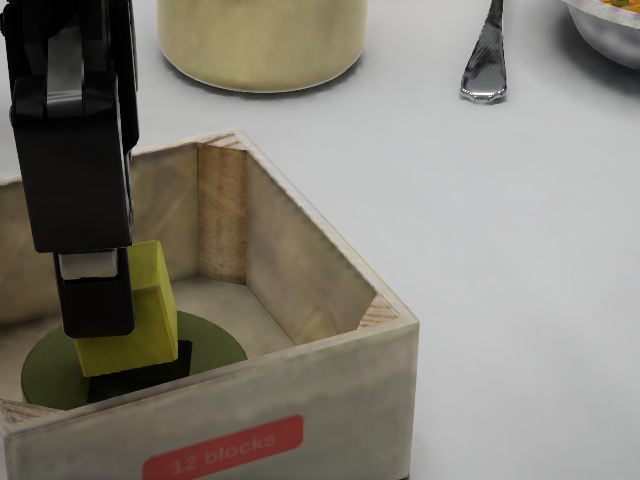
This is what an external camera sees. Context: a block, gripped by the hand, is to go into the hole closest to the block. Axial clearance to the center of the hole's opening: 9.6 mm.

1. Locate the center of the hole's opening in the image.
x=136, y=370
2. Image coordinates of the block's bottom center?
x=131, y=344
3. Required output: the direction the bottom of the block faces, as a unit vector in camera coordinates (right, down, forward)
[0.17, 0.85, 0.50]
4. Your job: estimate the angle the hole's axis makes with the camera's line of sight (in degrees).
53°
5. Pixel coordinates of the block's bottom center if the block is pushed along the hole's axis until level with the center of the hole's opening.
x=132, y=368
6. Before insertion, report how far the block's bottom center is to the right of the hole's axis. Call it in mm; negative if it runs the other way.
-1.1
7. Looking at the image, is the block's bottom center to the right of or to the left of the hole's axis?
left
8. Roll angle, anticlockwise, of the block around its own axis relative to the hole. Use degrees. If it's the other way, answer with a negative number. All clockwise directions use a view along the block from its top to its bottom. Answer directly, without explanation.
5
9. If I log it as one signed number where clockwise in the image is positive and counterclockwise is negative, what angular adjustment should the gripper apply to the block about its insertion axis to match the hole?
5°
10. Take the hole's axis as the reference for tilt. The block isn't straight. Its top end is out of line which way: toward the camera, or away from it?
away
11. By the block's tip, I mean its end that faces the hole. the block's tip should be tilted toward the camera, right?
no
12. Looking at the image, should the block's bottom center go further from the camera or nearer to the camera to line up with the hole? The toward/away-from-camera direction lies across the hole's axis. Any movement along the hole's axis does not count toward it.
nearer
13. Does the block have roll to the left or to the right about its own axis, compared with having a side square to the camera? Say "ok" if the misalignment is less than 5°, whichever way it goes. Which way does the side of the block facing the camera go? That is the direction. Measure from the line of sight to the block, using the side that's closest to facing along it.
left
